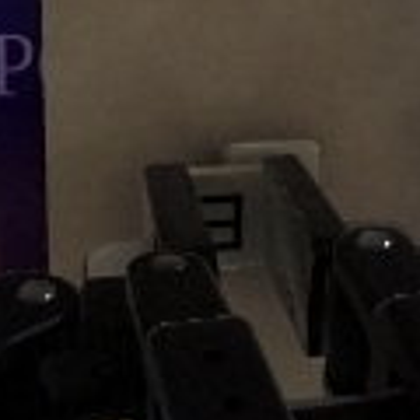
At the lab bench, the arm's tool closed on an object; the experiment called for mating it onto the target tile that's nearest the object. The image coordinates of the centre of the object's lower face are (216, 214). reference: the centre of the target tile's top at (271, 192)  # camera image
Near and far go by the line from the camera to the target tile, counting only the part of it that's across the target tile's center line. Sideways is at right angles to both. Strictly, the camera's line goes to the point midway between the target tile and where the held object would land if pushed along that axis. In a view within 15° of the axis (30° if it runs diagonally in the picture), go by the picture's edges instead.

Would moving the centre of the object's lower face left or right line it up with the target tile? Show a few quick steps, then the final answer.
Leading end at (216, 214), target tile at (271, 192)
Gap along the axis ≈ 9.4 mm
Pushed straight on, it lands at (211, 198)
Its miss has a component of 57.8 px left
Scale that way ≈ 5.0 px/mm
Offset = 57.8 / 5.0 = 11.6 mm
Answer: right

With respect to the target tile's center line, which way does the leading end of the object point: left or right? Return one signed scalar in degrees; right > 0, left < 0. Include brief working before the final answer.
Leading end at (216, 214)
10 mm back along its center line: (226, 231)
If it were straight, that would be at (223, 232)
The difference has a component of 3.1 px right
At about 5.56 px/mm, that's 3.1 / 5.56 = 0.6 mm
Its back end leans asin(0.6 / 10) = 3° that way, so its leading end points left
Answer: -3

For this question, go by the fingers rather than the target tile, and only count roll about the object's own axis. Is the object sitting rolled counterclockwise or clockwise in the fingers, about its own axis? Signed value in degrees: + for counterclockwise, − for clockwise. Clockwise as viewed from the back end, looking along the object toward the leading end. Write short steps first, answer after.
Across its leading end, its midline runs from (166, 217) to (265, 210)
Square in the fingers, that would run from (166, 218) to (265, 209)
So it's rolled about 2° clockwise
Answer: -2

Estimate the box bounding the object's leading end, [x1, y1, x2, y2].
[166, 162, 266, 263]

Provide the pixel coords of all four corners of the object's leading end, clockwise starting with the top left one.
(166, 168), (266, 162), (264, 257), (166, 263)
